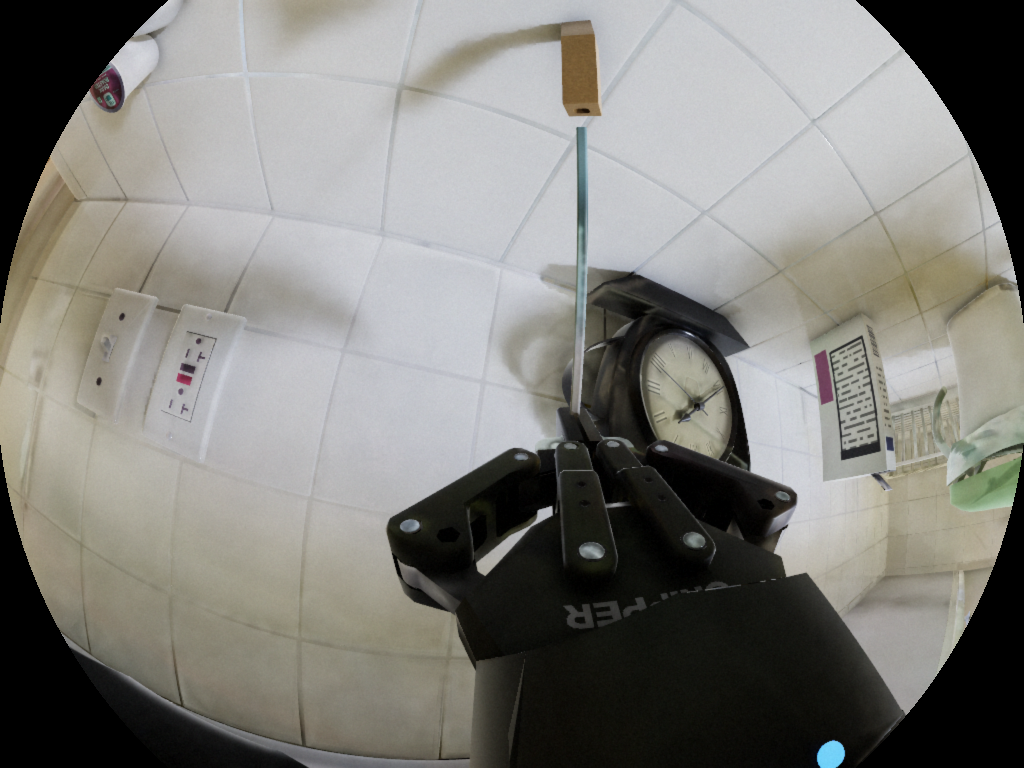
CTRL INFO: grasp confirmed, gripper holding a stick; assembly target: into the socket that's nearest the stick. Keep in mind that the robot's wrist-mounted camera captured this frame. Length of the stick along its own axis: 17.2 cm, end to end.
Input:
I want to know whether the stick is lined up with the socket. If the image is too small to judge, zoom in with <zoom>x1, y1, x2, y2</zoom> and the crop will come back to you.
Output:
<zoom>520, 90, 630, 200</zoom>
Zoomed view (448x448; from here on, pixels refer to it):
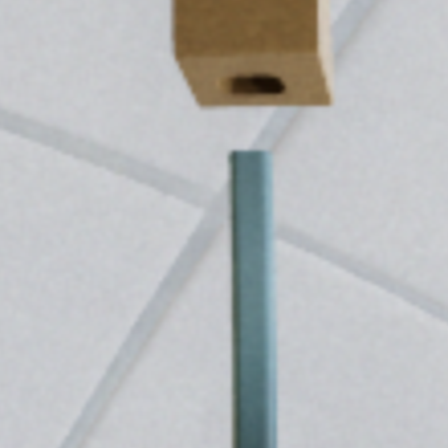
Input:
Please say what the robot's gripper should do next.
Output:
Shift the stick 1.9 mm away from the camera. Then push it straight in.
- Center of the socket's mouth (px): (250, 85)
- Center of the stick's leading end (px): (250, 155)
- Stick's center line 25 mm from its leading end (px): (254, 378)
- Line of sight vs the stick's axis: 68°
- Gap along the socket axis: 9.4 mm
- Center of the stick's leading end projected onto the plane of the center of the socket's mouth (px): (249, 77)
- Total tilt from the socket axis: 1°
